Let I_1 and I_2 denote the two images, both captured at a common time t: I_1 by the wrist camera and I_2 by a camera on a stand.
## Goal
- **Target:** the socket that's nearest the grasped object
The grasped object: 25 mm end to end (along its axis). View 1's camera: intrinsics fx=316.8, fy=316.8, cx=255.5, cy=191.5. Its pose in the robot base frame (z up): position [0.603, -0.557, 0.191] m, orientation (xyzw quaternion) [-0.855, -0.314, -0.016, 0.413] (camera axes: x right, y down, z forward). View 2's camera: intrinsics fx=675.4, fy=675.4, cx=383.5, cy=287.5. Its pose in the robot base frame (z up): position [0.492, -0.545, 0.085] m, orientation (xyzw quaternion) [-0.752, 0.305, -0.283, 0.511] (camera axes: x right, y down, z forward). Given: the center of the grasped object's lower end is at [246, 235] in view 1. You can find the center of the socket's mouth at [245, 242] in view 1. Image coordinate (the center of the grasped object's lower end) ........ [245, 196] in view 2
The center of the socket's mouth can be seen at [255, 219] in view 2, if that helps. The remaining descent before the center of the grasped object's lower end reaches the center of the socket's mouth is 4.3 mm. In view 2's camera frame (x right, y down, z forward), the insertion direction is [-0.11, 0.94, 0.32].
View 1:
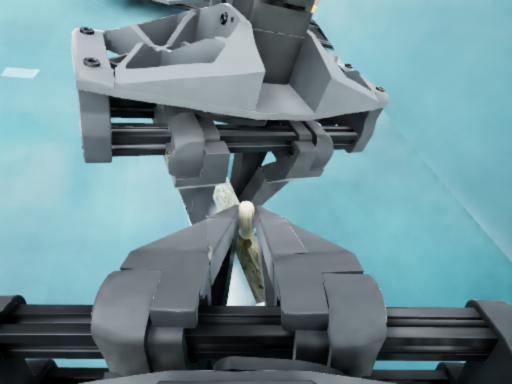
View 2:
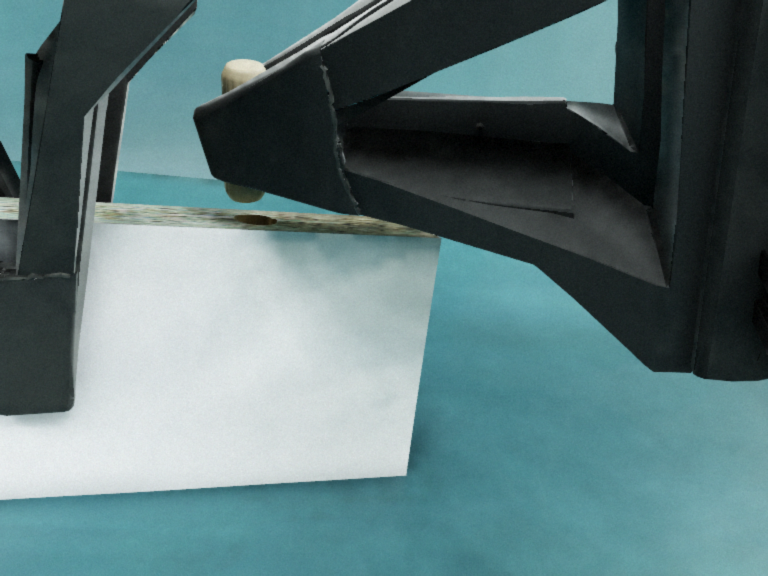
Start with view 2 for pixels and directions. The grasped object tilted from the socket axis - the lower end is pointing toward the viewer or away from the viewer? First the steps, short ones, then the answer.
If it were straight, the grasped object would be seen about 78° from end-on
It's seen about 63° from end-on
Its top leans 78 - 63 = 15° toward the viewer, so its lower end points away from the viewer
Final answer: away

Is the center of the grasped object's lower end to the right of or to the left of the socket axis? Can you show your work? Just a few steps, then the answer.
Lower end at [245, 196], socket at [255, 219]
Gap along the axis ≈ 4.3 mm
Pushed straight in, it lands at [244, 218]
Its miss has a component of 10.7 px to the left
Scale that way ≈ 5.38 px/mm
Offset = 10.7 / 5.38 = 2.0 mm
Final answer: left

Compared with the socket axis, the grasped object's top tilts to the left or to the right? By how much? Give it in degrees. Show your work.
Lower end at [245, 196]
20 mm back along its center line: [244, 91]
If it were straight, that would be at [251, 85]
The difference has a component of 6.0 px to the left
At about 5.87 px/mm, that's 6.0 / 5.87 = 1.0 mm
Its top leans asin(1.0 / 20) = 3° that way, so its lower end points to the right
Final answer: left, 3 degrees
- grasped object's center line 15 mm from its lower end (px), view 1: [246, 217]
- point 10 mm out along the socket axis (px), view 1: [250, 231]
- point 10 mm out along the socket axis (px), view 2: [258, 167]
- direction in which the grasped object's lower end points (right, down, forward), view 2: [-0.11, 0.82, 0.56]
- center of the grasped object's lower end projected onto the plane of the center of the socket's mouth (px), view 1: [244, 239]

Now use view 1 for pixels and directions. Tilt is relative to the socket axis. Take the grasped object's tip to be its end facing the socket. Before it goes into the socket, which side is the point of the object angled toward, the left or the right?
It's angled toward the right.
